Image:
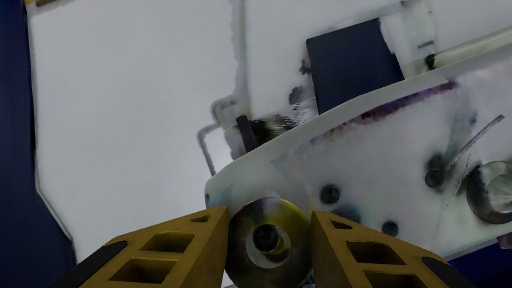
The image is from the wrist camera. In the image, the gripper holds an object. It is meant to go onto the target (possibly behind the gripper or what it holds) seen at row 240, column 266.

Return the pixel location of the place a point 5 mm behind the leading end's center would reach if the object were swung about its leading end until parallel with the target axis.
[268, 249]
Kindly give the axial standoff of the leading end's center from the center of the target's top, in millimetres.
4.2 mm
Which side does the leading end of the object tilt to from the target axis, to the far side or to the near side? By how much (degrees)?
far side, 5°
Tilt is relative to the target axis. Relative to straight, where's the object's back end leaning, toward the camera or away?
It's leaning toward the camera.
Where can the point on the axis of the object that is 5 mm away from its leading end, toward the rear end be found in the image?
[266, 248]
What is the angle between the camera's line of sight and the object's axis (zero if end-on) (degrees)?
18°
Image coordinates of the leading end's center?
[267, 243]
